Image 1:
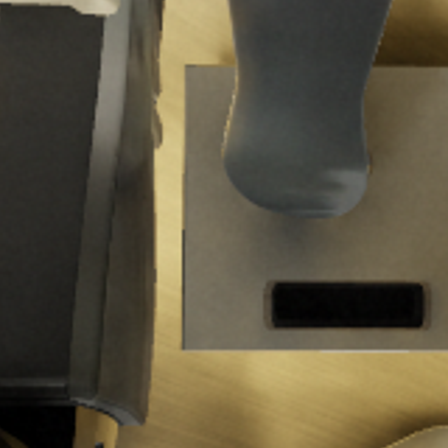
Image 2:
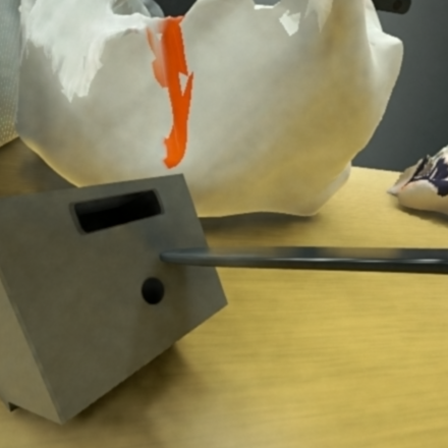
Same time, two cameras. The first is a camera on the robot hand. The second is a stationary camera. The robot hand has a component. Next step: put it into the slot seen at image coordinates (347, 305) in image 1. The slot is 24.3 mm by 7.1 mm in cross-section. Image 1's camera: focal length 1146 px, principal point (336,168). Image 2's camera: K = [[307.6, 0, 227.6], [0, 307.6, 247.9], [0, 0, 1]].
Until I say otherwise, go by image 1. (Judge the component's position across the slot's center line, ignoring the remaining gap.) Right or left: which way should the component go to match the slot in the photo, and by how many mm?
Right, 8.4 mm
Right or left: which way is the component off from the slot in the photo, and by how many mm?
Left, 8.4 mm
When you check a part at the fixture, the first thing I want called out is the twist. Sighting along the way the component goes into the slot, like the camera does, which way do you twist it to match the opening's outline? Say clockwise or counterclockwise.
counterclockwise
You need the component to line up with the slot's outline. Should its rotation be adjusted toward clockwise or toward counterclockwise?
It should be adjusted toward counterclockwise.
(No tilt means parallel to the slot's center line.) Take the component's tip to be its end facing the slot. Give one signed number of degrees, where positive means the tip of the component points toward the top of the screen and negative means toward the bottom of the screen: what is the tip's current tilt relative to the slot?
-11
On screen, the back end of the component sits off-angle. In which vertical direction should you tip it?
Down
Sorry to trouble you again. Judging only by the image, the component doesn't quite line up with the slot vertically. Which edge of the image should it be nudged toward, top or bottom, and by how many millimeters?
Bottom, 15.0 mm
